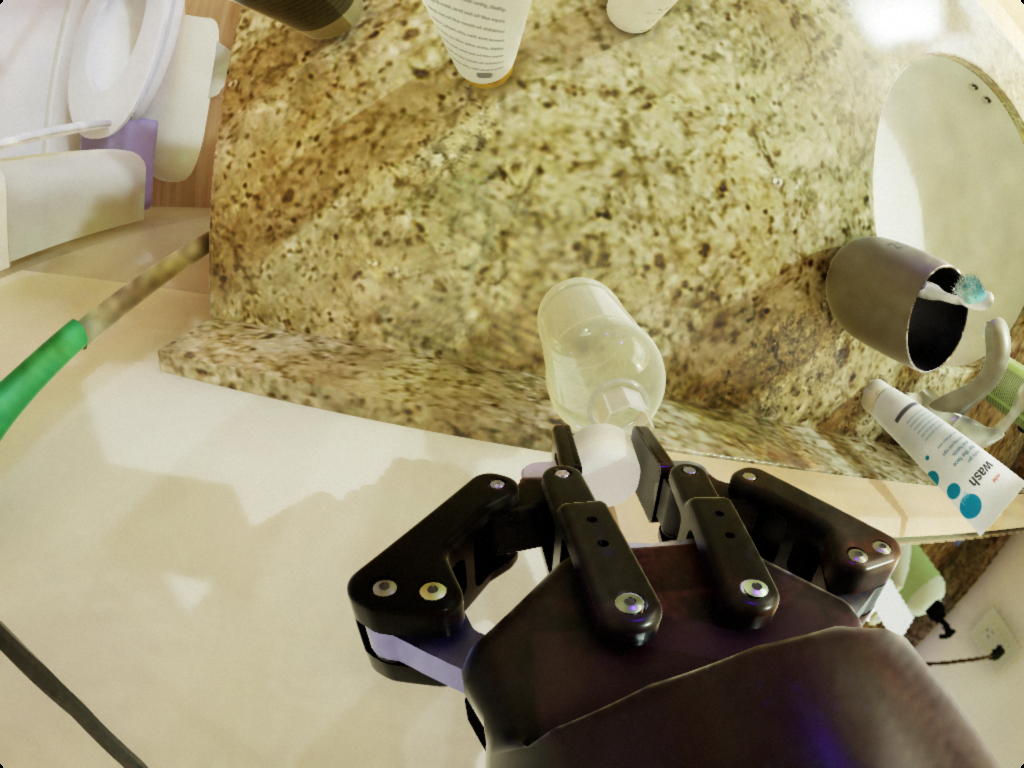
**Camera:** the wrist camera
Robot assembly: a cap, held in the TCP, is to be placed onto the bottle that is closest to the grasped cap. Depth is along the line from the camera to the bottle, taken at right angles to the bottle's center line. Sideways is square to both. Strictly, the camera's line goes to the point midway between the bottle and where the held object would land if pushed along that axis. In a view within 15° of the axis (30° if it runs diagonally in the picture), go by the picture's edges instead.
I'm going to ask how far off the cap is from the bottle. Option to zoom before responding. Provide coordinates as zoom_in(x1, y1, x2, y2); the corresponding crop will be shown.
zoom_in(480, 350, 650, 520)
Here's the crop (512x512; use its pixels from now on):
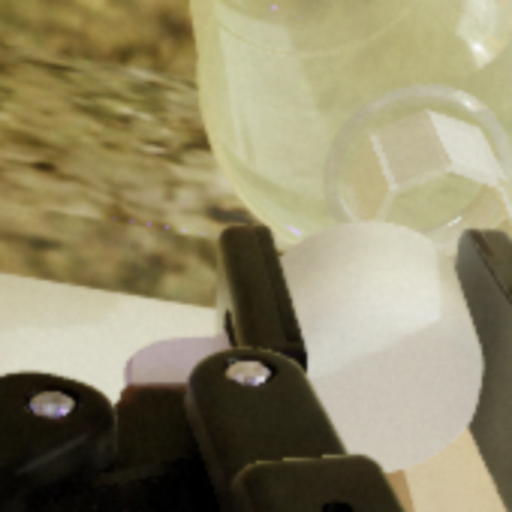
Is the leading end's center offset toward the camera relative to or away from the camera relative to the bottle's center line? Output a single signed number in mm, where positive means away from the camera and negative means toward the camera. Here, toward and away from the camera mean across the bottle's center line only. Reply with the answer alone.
3.3
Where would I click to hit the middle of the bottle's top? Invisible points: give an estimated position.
[444, 237]
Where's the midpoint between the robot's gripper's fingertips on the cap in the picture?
[358, 293]
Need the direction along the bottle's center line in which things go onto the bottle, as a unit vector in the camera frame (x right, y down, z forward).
[0.01, -0.43, 0.90]
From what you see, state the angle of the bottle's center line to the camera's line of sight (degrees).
34.5°
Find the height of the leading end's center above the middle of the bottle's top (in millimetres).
4.4 mm
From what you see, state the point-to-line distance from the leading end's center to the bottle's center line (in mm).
14.5 mm
